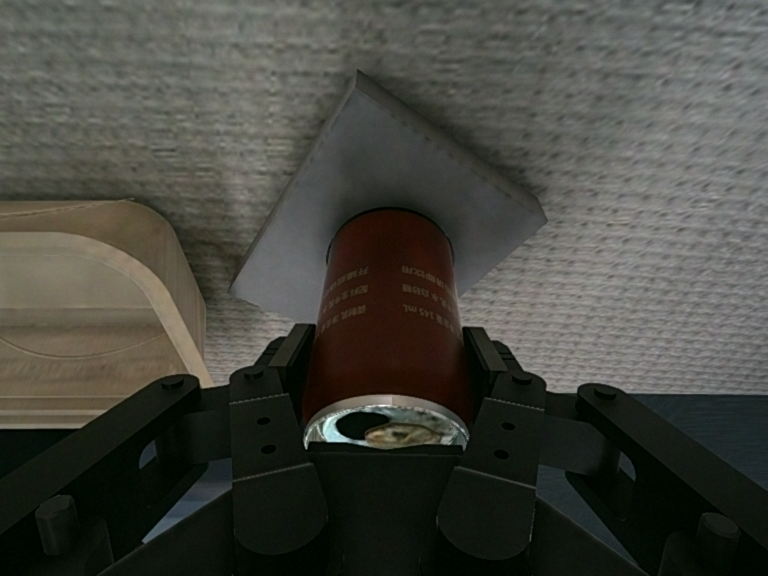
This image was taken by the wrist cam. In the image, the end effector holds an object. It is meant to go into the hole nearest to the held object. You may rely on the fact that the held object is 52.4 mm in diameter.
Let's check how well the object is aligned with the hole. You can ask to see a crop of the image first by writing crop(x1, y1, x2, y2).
crop(190, 150, 570, 530)
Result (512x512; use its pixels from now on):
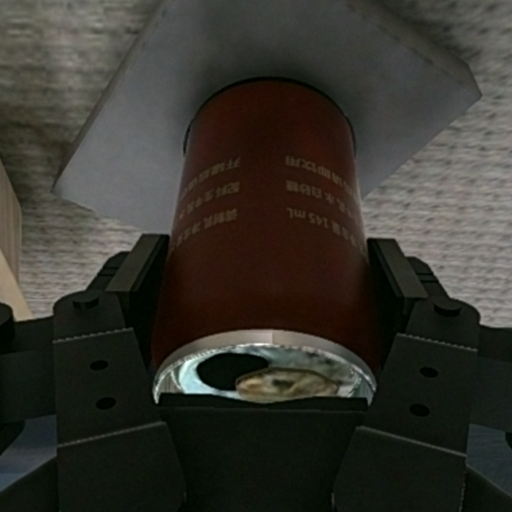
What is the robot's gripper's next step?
Shift the object 5.6 mm away from the camera. Then slide it straight in.
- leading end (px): x=269, y=143
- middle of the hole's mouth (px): x=269, y=154
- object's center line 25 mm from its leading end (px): x=268, y=198
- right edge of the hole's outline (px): x=356, y=152
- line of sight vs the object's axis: 40°
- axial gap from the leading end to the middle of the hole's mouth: 1.2 mm
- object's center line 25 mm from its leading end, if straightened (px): x=271, y=199
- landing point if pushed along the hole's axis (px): x=269, y=141
